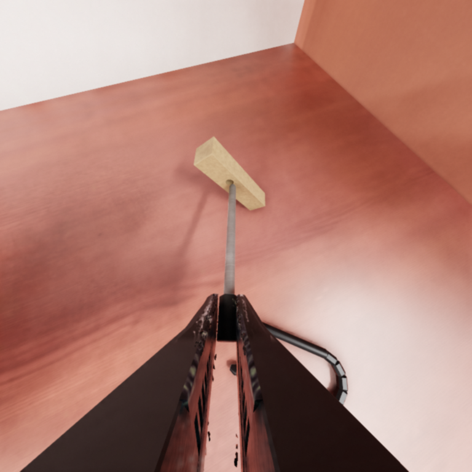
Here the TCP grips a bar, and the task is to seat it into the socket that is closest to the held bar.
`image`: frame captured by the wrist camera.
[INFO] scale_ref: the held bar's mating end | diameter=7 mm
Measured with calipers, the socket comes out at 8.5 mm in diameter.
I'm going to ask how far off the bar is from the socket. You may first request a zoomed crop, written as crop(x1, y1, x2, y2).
crop(170, 140, 270, 240)
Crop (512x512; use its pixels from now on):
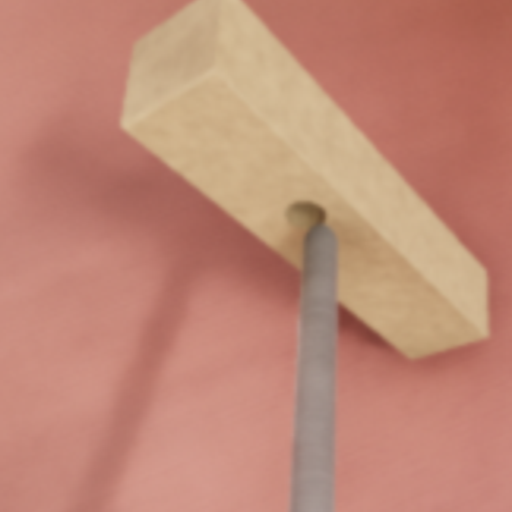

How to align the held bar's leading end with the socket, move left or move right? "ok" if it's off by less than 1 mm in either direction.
Left

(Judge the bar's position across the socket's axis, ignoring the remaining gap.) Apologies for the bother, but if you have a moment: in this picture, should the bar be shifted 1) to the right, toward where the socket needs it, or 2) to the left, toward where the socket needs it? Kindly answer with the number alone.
2

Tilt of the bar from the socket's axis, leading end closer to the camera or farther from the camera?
Farther

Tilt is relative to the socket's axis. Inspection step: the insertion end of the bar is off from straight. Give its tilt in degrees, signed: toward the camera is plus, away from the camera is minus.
-17°

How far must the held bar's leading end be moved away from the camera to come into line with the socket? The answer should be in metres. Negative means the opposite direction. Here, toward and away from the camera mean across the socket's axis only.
-0.0014

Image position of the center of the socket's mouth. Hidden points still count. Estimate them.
(305, 215)

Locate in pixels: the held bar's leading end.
(320, 233)

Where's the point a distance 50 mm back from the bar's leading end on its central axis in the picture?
(314, 422)

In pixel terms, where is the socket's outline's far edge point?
(305, 229)

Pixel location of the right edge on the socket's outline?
(326, 217)

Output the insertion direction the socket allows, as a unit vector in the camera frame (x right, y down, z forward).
[0.04, -0.94, 0.33]

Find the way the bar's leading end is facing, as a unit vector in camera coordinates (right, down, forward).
[0.01, -0.81, 0.59]

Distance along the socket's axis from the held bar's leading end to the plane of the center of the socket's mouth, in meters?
0.0030 m

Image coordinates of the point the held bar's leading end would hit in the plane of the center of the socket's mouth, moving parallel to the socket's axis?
(321, 221)

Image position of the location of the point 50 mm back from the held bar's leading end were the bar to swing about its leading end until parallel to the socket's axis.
(307, 464)
